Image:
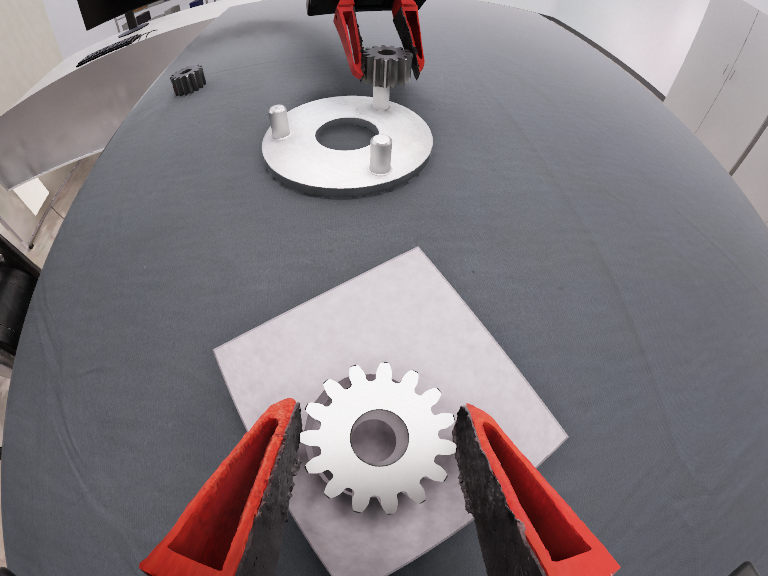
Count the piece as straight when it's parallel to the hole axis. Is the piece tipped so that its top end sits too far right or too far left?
right
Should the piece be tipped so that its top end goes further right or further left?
left
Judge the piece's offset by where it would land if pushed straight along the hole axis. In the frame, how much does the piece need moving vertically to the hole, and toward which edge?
2.9 mm, toward the top edge
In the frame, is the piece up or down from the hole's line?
It's down from the line in the frame.
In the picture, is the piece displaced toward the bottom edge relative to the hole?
Yes
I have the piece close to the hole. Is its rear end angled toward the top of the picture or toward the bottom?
Bottom
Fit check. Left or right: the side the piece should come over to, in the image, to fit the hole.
Left
